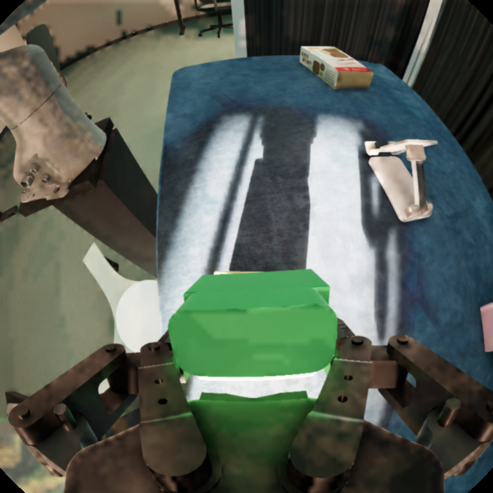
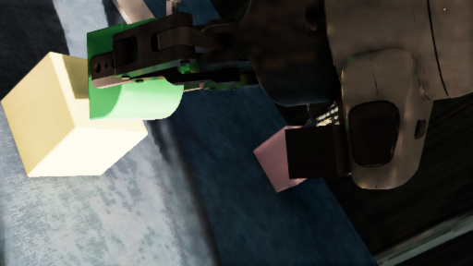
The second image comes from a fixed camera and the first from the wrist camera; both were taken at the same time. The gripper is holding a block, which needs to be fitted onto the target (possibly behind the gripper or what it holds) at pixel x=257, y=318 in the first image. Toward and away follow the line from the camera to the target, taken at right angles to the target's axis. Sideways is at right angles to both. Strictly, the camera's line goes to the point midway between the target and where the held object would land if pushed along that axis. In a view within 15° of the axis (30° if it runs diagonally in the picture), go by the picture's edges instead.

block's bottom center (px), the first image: (257, 321)
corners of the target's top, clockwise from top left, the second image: (46, 49), (119, 65), (149, 134), (77, 130)
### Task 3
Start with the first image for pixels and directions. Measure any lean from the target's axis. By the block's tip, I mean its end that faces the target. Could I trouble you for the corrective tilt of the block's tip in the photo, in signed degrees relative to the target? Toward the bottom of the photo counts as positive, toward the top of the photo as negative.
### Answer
+28°
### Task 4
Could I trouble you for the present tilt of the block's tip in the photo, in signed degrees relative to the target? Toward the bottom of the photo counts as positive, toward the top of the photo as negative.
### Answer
-28°
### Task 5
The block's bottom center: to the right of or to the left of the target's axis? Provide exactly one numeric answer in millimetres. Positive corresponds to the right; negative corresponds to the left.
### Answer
0
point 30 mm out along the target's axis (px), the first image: (257, 315)
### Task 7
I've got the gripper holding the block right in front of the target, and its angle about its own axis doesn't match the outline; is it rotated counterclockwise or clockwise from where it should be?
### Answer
It's rotated 4° counterclockwise from where it should be.
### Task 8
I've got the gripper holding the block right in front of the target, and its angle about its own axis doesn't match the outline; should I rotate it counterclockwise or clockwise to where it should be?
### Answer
Rotate it 4° clockwise.
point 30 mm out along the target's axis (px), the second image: (124, 72)
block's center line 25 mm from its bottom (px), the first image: (256, 341)
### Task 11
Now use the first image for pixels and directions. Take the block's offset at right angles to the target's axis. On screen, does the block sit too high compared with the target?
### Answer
No
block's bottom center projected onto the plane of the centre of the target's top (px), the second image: (101, 97)
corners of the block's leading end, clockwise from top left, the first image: (196, 274), (312, 268), (309, 358), (208, 362)
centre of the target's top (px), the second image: (100, 94)
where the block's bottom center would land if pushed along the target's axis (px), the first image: (257, 322)
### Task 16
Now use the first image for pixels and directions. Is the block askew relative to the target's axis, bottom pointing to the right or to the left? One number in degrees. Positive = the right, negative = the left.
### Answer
1
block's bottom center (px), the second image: (121, 79)
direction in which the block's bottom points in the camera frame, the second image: [-0.85, 0.07, 0.52]
